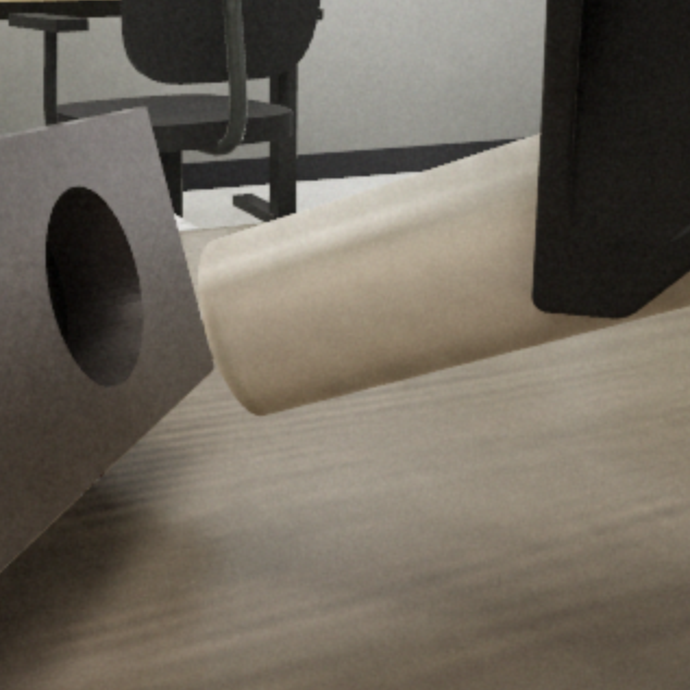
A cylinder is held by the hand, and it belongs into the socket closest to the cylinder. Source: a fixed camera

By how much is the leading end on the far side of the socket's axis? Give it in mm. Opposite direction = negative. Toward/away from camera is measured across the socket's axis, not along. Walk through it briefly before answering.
Leading end at [239, 326], socket at [97, 285]
Gap along the axis ≈ 19.7 mm
Pushed straight in, it lands at [130, 346]
Its miss has a component of 21.3 px away from the camera
Scale that way ≈ 2.64 px/mm
Offset = 21.3 / 2.64 = 8.1 mm
=> 8.1
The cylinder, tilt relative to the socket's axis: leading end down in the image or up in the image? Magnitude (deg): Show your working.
Leading end at [239, 326]
30 mm back along its center line: [417, 274]
If it were straight, that would be at [422, 292]
The difference has a component of 18.8 px up in the image
At about 6.65 px/mm, that's 18.8 / 6.65 = 2.8 mm
Its tail end leans asin(2.8 / 30) = 5° that way, so its leading end points down in the image
=> 5 deg down
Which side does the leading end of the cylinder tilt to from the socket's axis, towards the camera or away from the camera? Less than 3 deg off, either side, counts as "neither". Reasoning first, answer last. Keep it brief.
Leading end at [239, 326]
30 mm back along its center line: [417, 274]
If it were straight, that would be at [422, 292]
The difference has a component of 0.9 px towards the camera
At about 1.22 px/mm, that's 0.9 / 1.22 = 0.7 mm
Its tail end leans asin(0.7 / 30) = 1° that way, so its leading end points away from the camera
=> neither
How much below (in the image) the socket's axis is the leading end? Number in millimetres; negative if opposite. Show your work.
Leading end at [239, 326], socket at [97, 285]
Gap along the axis ≈ 19.7 mm
Pushed straight in, it lands at [130, 346]
Its miss has a component of 66.8 px down in the image
Scale that way ≈ 6.11 px/mm
Offset = 66.8 / 6.11 = 10.9 mm
=> 10.9
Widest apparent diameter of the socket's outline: 204 px
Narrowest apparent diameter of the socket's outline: 90 px
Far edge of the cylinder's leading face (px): [269, 318]
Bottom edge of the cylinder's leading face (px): [265, 415]
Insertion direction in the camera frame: [-0.91, 0.22, 0.35]
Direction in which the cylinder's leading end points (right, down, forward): [-0.88, 0.31, 0.36]
